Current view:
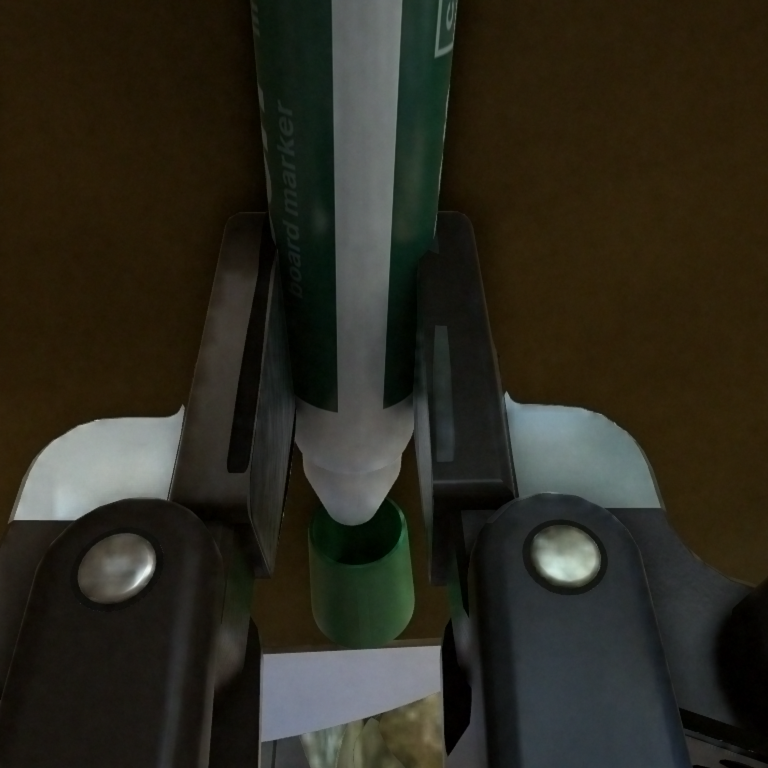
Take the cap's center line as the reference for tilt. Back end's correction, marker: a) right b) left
b
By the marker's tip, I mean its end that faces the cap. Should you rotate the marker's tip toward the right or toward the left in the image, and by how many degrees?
Toward the right, 3°
